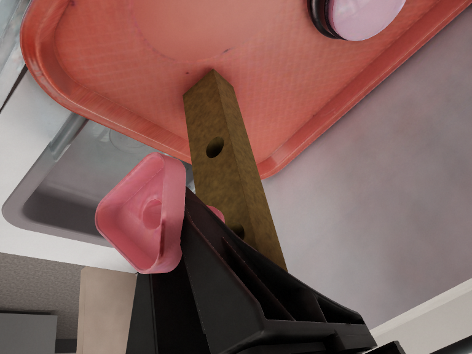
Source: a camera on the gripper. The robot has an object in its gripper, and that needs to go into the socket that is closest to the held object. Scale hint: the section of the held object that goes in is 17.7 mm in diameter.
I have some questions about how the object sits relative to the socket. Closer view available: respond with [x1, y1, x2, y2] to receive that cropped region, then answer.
[80, 100, 300, 320]
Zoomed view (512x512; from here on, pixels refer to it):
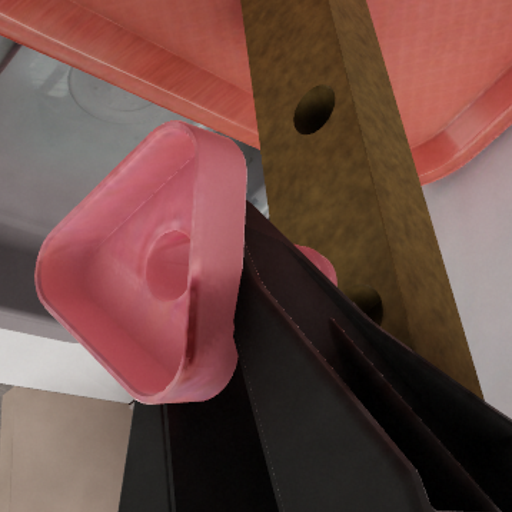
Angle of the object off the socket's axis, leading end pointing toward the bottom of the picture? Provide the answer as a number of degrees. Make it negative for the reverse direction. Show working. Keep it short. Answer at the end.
Leading end at (313, 286)
50 mm back along its center line: (149, 262)
If it were straight, that would be at (139, 216)
The difference has a component of 39.5 px toward the bottom of the picture
At about 5.44 px/mm, that's 39.5 / 5.44 = 7.3 mm
Its back end leans asin(7.3 / 50) = 8° that way, so its leading end points toward the top of the picture
Answer: -8
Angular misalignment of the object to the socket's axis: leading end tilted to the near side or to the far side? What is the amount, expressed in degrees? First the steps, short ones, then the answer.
If it were straight, the object would be seen about 46° from end-on
It's seen about 38° from end-on
Its back end leans 46 - 38 = 8° to the near side, so its leading end points to the far side
Answer: far side, 8°
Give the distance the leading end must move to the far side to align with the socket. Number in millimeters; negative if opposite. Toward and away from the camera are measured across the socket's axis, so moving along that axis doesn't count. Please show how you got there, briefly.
Leading end at (313, 286), socket at (355, 317)
Gap along the axis ≈ 24.7 mm
Pushed straight in, it lands at (376, 311)
Its miss has a component of 17.4 px to the near side
Scale that way ≈ 2.82 px/mm
Offset = 17.4 / 2.82 = 6.2 mm
Answer: 6.2
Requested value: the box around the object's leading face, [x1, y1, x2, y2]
[288, 254, 340, 319]
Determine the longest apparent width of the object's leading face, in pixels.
65 px
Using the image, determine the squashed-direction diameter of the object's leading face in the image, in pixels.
51 px
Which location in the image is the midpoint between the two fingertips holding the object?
(199, 218)
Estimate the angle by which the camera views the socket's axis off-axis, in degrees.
42°
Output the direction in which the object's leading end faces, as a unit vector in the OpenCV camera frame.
[0.55, 0.21, 0.81]
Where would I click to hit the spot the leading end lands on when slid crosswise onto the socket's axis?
(292, 293)
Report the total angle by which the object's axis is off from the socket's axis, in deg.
12°
